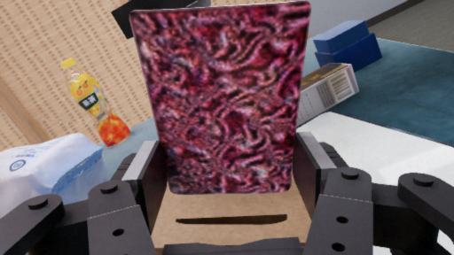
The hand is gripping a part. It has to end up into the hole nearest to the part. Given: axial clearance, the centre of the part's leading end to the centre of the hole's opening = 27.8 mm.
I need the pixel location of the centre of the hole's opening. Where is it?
(231,221)

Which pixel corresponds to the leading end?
(230,193)

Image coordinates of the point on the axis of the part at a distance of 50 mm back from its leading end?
(225,106)

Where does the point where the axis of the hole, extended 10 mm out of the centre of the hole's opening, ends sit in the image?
(230,207)

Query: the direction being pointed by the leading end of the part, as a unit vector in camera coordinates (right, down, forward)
[0.04, 0.77, 0.63]

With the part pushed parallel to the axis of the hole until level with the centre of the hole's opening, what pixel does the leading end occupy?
(233,233)

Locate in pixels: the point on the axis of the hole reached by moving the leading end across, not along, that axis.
(228,181)

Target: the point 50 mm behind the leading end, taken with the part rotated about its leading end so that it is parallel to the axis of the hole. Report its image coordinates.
(224,97)

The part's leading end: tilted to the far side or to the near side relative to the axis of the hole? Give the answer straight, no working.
far side

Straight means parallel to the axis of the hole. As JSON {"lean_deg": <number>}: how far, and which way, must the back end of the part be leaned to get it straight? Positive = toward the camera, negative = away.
{"lean_deg": -8.2}

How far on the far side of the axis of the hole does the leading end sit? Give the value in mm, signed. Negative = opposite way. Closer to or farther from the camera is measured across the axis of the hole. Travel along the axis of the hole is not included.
-9
